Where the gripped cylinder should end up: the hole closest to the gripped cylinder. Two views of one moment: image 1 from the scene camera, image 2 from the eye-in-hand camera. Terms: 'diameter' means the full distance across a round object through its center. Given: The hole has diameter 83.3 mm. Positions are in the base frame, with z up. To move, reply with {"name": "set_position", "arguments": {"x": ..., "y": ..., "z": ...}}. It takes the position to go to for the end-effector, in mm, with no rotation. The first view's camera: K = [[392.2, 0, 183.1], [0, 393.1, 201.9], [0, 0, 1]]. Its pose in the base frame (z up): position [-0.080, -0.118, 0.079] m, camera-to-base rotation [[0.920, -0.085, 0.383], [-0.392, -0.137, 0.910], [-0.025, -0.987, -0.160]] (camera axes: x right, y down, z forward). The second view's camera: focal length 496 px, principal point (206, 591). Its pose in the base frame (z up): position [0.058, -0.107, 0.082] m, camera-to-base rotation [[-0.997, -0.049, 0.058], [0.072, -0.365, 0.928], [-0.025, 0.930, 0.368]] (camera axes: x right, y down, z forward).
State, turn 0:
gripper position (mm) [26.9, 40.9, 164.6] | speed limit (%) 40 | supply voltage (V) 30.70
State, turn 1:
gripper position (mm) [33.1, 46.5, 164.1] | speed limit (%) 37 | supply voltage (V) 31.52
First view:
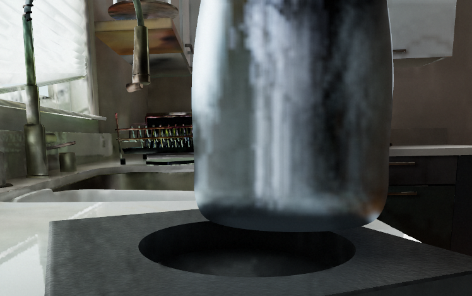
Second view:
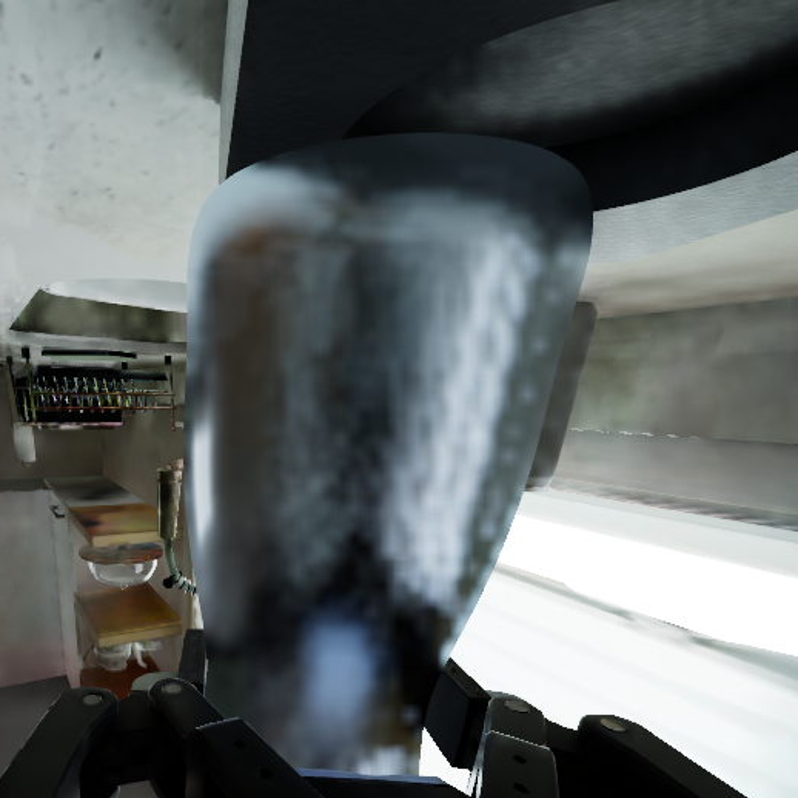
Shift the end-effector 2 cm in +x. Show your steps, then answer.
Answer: Now at [33.1, 46.5, 164.1]
Move by [20.0, 0.0, 0.0]
x: 33.1 + 20.0 = 53.1
y: 46.5 + 0.0 = 46.5
z: 164.1 + 0.0 = 164.1
=> {"name": "set_position", "arguments": {"x": 53.1, "y": 46.5, "z": 164.1}}
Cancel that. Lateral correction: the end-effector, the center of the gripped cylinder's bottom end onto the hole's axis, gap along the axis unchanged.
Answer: {"name": "set_position", "arguments": {"x": 3.3, "y": 34.6, "z": 164.1}}
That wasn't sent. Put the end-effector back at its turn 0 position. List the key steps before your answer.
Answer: Now at [33.1, 46.5, 164.1]
Move by [-6.2, -5.6, 0.5]
x: 33.1 - 6.2 = 26.9
y: 46.5 - 5.6 = 40.9
z: 164.1 + 0.5 = 164.6
=> {"name": "set_position", "arguments": {"x": 26.9, "y": 40.9, "z": 164.6}}
